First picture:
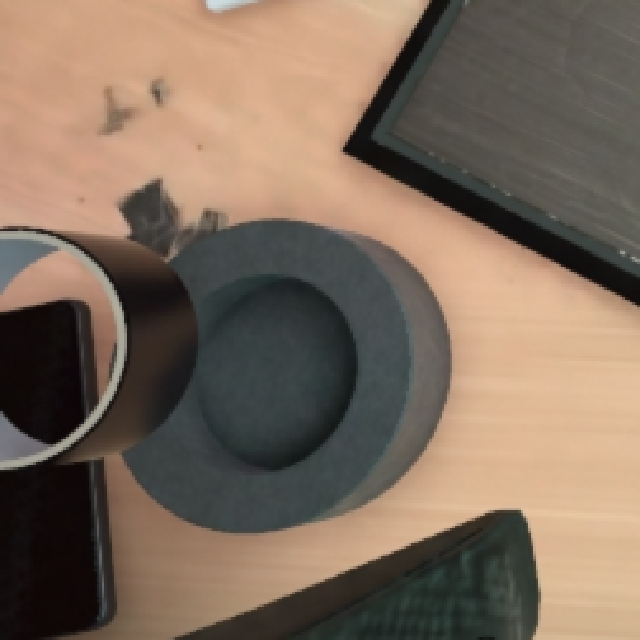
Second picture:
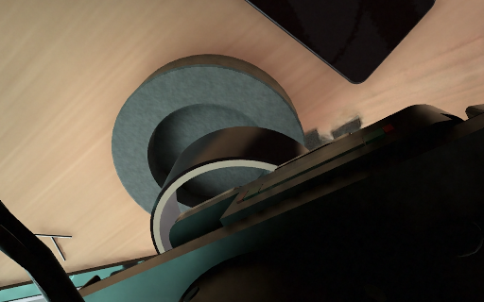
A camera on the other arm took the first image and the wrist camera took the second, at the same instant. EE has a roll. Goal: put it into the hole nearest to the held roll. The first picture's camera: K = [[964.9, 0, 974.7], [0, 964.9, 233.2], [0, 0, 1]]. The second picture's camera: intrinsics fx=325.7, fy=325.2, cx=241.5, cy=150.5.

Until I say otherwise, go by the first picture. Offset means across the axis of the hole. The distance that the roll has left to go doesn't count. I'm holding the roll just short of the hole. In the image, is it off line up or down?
up
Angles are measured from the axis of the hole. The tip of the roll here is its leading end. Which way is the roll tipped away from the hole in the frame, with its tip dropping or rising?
rising
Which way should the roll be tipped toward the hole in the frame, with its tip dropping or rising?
dropping
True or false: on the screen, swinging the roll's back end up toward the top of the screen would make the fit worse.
False
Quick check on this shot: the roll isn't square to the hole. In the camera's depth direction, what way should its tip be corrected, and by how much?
Toward the camera, 2°
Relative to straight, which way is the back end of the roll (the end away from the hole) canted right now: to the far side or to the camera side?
Camera side
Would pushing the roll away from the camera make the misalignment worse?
Yes
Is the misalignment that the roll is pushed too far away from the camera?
Yes
